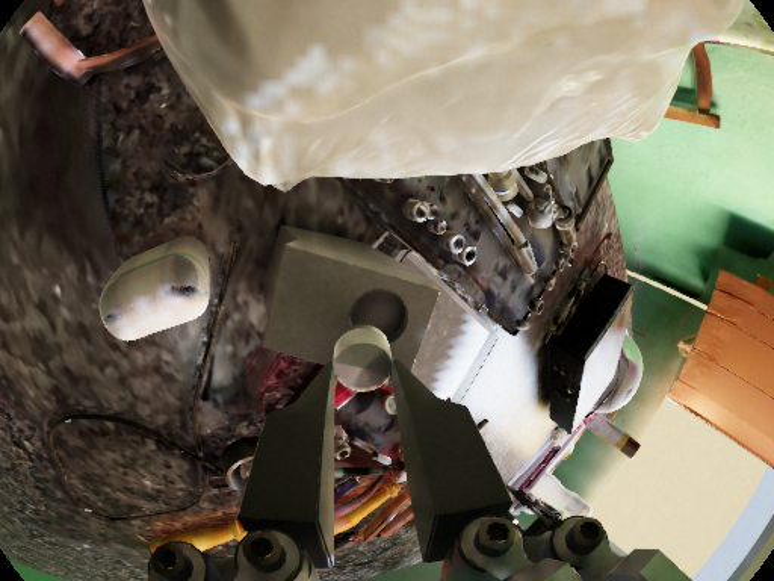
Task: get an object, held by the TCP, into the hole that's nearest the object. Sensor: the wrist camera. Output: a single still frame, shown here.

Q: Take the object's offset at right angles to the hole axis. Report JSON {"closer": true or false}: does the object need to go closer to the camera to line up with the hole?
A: {"closer": true}
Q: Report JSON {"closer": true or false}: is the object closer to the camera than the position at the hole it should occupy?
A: {"closer": false}
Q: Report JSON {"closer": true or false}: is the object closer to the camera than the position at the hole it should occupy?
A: {"closer": false}
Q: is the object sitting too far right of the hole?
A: no
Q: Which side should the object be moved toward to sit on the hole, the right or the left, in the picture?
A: right
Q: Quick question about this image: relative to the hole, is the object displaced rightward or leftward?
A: It's displaced leftward.
